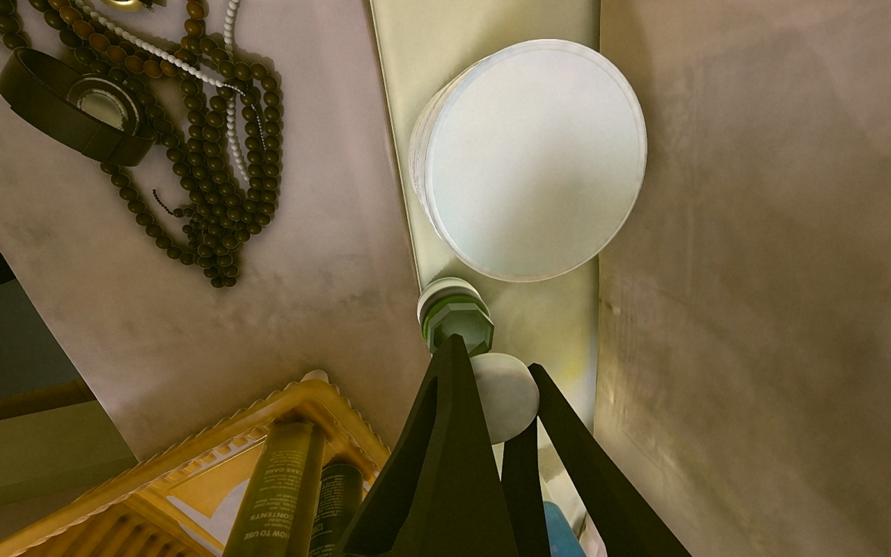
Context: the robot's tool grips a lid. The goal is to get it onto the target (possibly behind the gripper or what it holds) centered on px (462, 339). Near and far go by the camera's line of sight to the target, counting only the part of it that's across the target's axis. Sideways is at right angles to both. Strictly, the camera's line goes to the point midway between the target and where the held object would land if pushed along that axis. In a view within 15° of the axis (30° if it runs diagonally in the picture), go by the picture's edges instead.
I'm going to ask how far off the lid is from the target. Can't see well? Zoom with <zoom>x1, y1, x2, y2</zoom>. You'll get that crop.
<zoom>350, 230, 570, 450</zoom>
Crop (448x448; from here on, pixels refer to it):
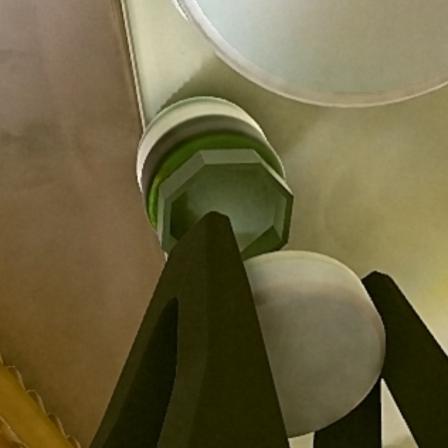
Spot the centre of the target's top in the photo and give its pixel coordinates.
(227, 222)
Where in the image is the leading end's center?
(276, 329)
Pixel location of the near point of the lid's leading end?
(246, 258)
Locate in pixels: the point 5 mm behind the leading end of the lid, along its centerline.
(284, 350)
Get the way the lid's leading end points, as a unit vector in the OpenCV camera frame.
[-0.16, -0.41, 0.90]
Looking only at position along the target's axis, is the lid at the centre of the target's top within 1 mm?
No
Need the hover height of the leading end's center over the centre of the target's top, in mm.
23
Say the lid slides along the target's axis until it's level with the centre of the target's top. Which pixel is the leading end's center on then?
(243, 251)
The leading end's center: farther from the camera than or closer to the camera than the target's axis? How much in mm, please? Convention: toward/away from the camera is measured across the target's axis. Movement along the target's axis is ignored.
8 mm farther
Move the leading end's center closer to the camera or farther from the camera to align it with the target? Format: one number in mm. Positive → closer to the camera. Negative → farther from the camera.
8
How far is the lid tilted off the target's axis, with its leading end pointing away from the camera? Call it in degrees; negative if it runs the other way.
-1.9
